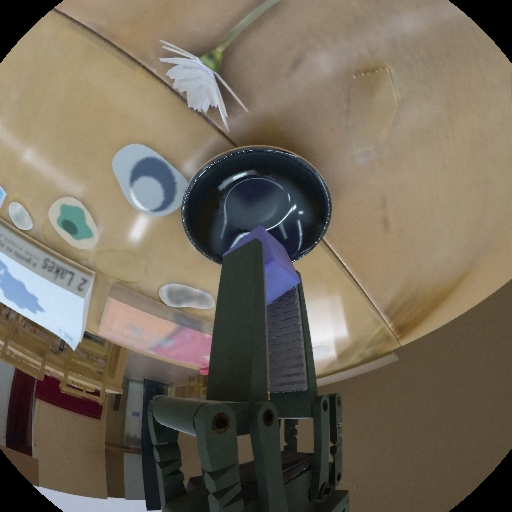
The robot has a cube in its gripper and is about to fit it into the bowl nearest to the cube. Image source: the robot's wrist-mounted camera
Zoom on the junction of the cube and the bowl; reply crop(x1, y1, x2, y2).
crop(150, 90, 390, 330)
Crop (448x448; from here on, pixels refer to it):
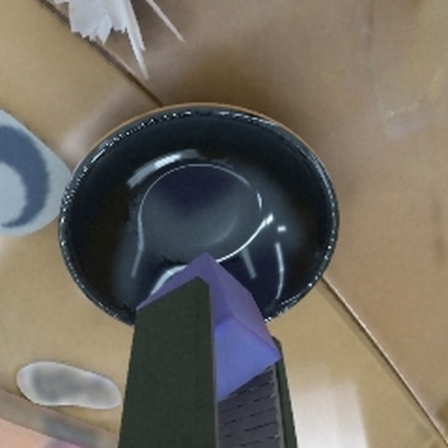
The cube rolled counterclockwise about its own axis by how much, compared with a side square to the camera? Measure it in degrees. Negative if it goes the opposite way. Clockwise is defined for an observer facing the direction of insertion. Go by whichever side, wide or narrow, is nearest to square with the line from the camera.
+26
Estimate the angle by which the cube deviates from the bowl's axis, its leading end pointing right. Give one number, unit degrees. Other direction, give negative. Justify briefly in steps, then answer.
Leading end at [195, 300]
20 mm back along its center line: [210, 344]
If it were straight, that would be at [199, 348]
The difference has a component of 11.3 px right
At about 3.34 px/mm, that's 11.3 / 3.34 = 3.4 mm
Its rear end leans asin(3.4 / 20) = 10° that way, so its leading end points left
Answer: -10
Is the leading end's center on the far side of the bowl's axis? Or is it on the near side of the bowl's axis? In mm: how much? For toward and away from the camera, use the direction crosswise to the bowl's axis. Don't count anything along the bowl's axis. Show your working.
Leading end at [195, 300], bowl at [201, 248]
Gap along the axis ≈ 16.2 mm
Pushed straight in, it lands at [193, 268]
Its miss has a component of 19.7 px to the far side
Scale that way ≈ 2.16 px/mm
Offset = 19.7 / 2.16 = 9.1 mm
Answer: 9.1 mm to the far side
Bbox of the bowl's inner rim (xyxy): [66, 118, 331, 335]
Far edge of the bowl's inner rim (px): [207, 335]
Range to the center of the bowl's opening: 14.3 cm
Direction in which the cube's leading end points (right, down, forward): [-0.22, -0.67, 0.71]
